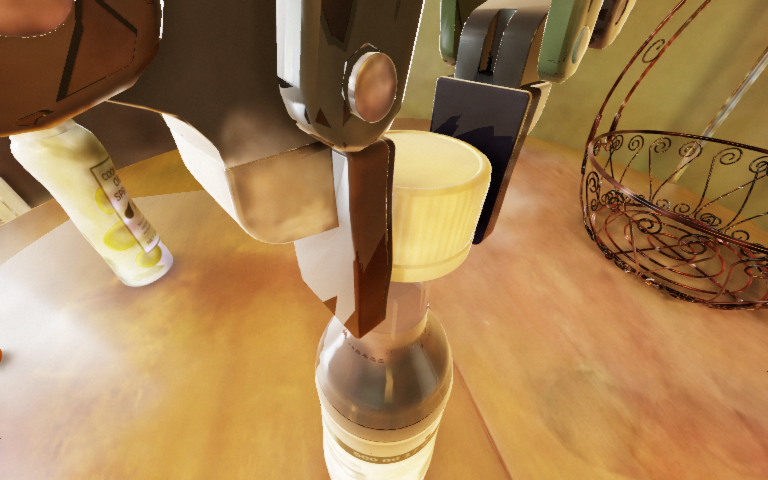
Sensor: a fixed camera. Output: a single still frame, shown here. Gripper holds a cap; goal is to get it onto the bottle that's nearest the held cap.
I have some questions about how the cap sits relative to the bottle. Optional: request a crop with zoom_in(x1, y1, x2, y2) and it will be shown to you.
zoom_in(260, 50, 540, 330)
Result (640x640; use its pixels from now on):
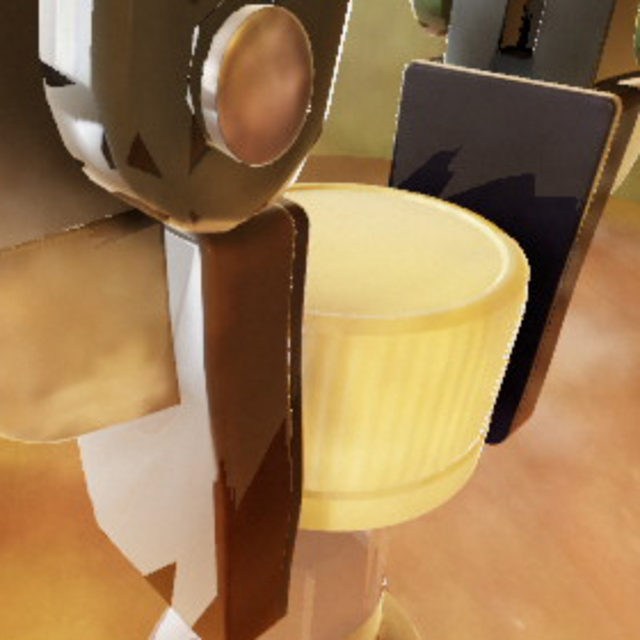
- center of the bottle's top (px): (283, 484)
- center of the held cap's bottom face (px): (323, 416)
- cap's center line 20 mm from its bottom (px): (338, 237)
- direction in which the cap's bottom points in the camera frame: [-0.02, 0.77, 0.63]
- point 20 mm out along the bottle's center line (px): (287, 342)
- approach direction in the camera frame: [-0.02, 0.76, 0.65]
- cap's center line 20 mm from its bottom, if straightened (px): (338, 240)
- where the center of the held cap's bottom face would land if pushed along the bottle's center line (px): (318, 485)
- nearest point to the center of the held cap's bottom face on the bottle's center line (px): (285, 415)

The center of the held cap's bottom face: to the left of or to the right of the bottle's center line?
right

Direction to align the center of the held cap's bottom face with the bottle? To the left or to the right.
left

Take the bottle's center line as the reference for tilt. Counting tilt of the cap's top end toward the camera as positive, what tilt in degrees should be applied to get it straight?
2°
